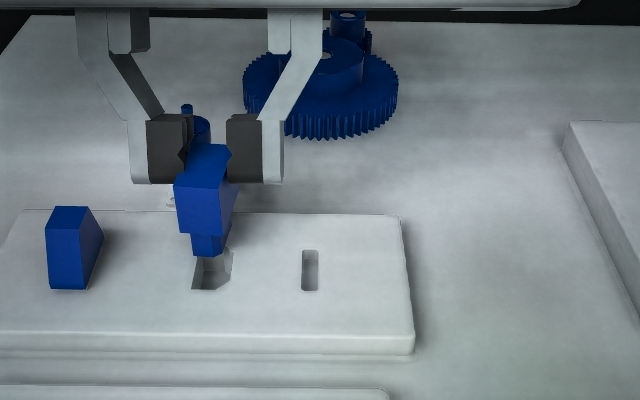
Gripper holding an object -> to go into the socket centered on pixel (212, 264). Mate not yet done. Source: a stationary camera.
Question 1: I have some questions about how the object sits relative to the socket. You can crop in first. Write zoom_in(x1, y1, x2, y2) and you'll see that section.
zoom_in(120, 110, 330, 320)
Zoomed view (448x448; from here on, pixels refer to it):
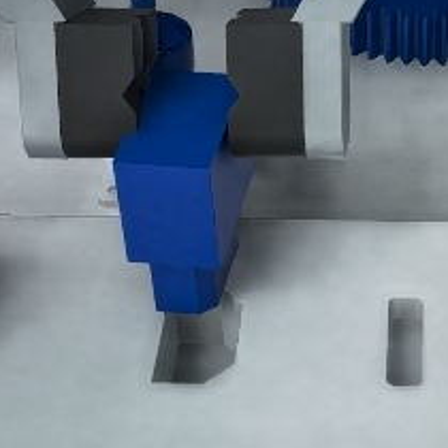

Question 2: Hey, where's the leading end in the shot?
(200, 273)

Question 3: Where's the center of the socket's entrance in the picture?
(197, 330)

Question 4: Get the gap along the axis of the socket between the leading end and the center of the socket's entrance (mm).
0

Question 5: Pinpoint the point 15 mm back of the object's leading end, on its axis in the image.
(189, 186)

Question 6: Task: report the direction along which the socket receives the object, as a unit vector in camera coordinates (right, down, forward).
[-0.02, 0.79, 0.62]

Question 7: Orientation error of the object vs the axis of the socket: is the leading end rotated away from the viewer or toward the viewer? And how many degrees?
1° toward

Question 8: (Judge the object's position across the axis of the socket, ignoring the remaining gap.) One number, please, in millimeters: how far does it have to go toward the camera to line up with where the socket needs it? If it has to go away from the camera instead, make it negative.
+11 mm

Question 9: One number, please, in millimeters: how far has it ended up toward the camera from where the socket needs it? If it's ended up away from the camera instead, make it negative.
-11 mm

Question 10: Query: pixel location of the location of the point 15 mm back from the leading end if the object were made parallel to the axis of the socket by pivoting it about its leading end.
(191, 187)

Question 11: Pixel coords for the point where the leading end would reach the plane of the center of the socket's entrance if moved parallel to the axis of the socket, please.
(200, 275)

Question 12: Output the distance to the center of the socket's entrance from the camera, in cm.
20.3 cm
